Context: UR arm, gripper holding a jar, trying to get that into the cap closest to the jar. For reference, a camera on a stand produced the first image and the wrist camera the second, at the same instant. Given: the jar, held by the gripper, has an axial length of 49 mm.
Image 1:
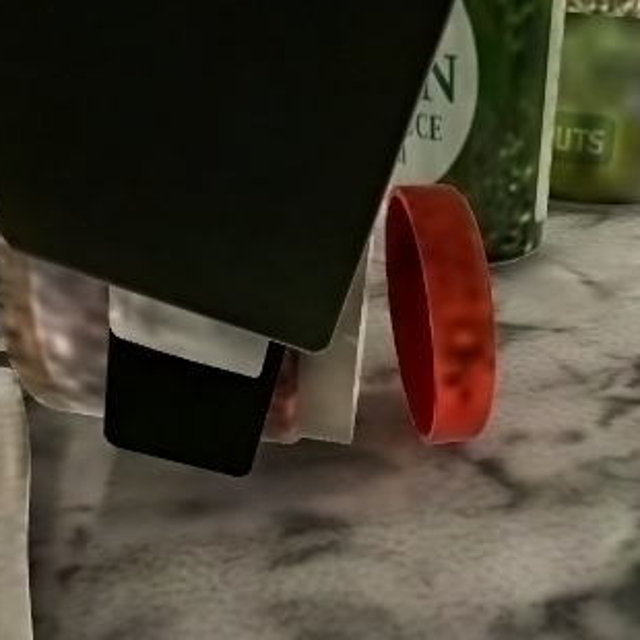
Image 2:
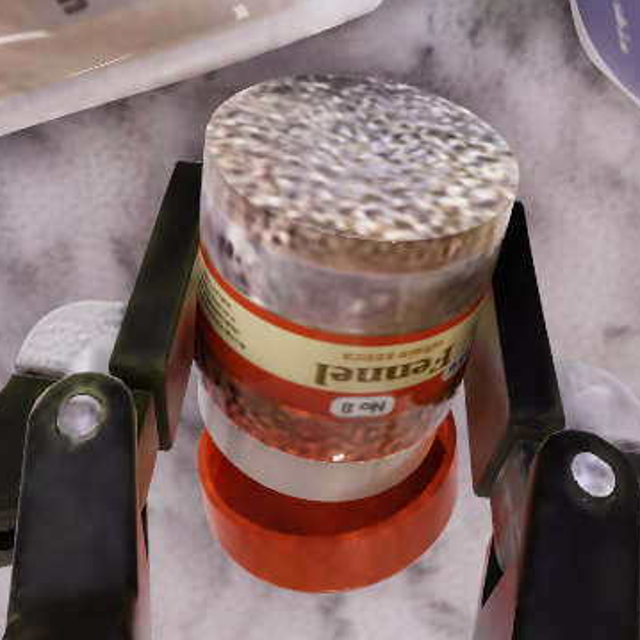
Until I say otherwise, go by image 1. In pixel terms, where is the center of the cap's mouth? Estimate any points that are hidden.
x=408, y=323
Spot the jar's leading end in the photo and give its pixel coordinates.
x=363, y=331
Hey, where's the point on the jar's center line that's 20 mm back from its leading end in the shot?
x=244, y=310
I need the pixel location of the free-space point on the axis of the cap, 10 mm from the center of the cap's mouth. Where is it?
x=352, y=328
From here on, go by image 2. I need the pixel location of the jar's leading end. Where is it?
x=318, y=387
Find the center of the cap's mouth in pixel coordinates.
x=325, y=431
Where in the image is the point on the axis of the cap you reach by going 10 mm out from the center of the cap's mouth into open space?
x=318, y=381
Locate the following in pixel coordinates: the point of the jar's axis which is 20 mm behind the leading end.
x=334, y=295
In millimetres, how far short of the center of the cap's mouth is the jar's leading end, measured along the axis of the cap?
8.3 mm
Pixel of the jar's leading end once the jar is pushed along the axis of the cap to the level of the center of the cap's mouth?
x=324, y=428
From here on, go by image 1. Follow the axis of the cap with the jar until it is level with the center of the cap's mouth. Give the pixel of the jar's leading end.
x=409, y=327
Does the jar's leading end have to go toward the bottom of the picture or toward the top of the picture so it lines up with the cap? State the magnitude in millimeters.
up, 0.7 mm
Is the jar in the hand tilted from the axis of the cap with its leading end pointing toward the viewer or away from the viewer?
toward
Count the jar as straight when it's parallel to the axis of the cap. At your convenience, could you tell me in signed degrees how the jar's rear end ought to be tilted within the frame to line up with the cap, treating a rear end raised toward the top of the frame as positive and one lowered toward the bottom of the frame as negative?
-15.0°
